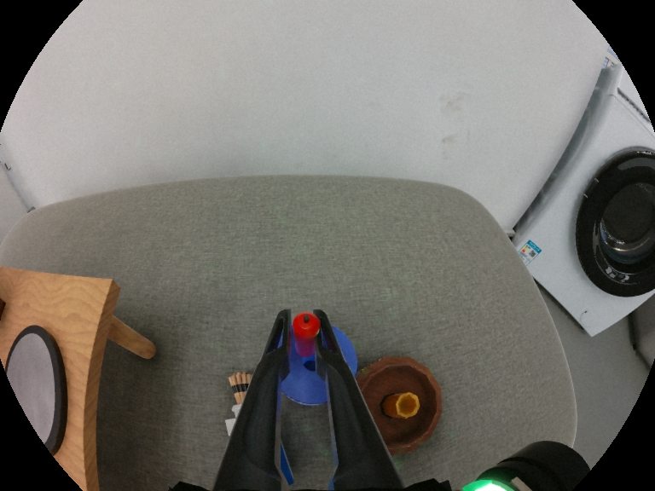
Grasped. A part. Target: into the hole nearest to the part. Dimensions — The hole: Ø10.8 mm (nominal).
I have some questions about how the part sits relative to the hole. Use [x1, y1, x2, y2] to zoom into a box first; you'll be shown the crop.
[270, 280, 370, 380]
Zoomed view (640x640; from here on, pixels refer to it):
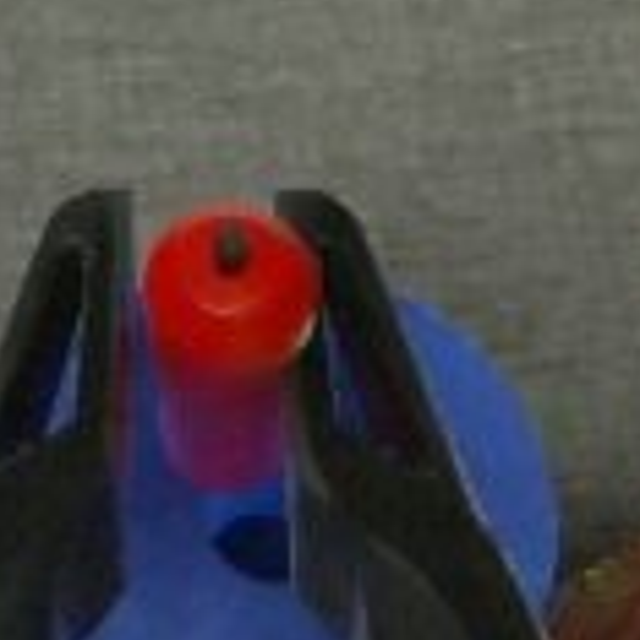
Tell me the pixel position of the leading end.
x=227, y=434
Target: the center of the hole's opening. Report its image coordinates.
x=276, y=517
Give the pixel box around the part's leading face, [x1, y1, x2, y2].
[162, 375, 291, 495]
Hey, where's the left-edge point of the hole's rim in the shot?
x=206, y=514
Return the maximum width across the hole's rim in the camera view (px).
140
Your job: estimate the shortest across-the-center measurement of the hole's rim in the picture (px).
130
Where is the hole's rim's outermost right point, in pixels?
x=345, y=519
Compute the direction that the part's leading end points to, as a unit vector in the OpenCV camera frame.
[-0.09, 0.63, 0.77]
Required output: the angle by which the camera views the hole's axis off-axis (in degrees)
12
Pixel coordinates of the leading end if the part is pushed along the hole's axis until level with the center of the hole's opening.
x=226, y=441
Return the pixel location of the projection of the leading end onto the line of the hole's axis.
x=277, y=511
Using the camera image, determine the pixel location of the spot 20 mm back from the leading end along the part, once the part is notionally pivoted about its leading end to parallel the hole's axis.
x=233, y=361
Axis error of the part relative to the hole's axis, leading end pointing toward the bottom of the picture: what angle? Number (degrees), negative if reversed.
0
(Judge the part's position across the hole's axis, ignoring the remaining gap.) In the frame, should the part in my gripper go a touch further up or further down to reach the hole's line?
down
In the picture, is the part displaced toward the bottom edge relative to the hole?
No
